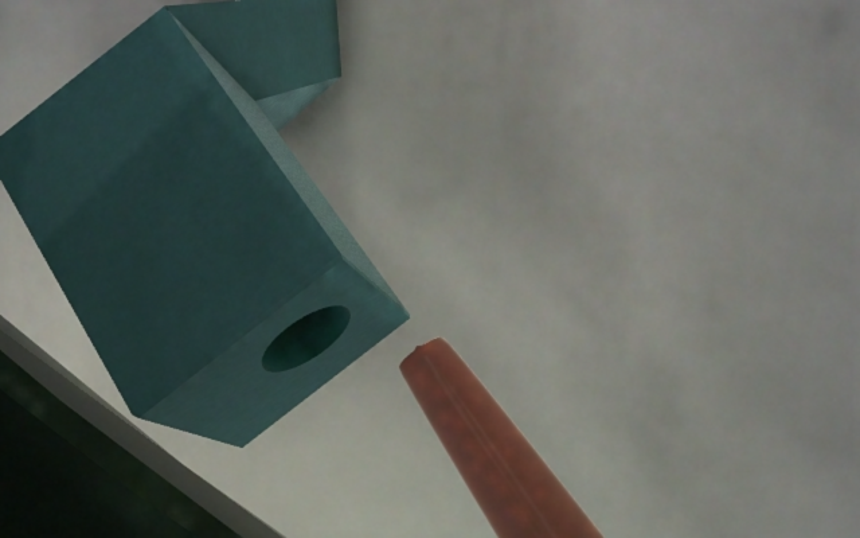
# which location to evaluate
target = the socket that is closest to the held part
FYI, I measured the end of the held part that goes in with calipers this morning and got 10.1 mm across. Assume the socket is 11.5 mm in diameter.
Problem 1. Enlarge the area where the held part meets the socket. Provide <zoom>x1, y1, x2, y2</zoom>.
<zoom>160, 78, 620, 538</zoom>
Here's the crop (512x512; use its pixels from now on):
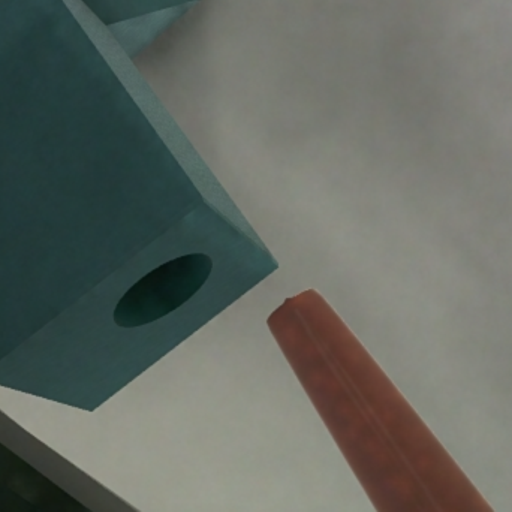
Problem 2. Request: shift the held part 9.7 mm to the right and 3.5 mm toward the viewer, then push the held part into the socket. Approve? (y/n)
No. That move goes the wrong way. Tilt the held part's back end 9 deg toward the viewer, pivoting on its leading end. Move the held part 9.7 mm to the left and 3.5 mm toward the viewer. Then slide it straight in.
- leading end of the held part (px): (285,298)
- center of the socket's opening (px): (163,291)
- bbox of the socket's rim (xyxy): [113, 253, 212, 327]
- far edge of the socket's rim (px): (177,307)
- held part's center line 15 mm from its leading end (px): (370,421)
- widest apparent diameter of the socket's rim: 115 px
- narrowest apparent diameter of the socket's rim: 45 px
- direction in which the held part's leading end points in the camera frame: [-0.56, -0.79, 0.24]
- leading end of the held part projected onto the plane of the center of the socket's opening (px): (249,247)
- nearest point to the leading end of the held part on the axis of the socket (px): (199,344)
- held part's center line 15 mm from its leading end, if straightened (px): (370,416)
